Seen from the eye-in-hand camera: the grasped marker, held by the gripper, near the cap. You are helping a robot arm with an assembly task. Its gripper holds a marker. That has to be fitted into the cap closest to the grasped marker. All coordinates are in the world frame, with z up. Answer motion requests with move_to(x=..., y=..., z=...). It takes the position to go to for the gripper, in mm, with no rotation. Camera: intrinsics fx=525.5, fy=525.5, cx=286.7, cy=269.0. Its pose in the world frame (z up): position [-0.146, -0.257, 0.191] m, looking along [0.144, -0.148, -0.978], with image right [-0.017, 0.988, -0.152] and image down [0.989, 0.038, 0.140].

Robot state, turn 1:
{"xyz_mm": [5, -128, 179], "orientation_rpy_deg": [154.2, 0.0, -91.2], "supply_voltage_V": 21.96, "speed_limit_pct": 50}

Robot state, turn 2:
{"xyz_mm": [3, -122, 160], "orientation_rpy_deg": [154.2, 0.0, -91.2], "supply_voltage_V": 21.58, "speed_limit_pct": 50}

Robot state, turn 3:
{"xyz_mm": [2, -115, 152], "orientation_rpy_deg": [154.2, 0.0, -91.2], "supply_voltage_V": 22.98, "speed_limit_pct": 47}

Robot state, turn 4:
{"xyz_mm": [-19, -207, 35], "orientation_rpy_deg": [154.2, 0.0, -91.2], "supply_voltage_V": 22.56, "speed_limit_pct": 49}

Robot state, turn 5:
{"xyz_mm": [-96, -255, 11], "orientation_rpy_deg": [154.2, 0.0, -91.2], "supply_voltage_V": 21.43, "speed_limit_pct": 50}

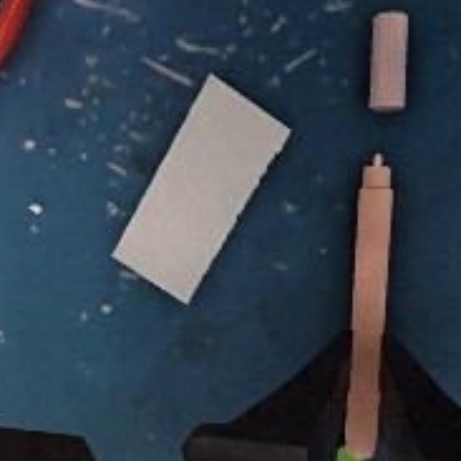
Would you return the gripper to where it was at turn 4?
move_to(x=-19, y=-207, z=35)
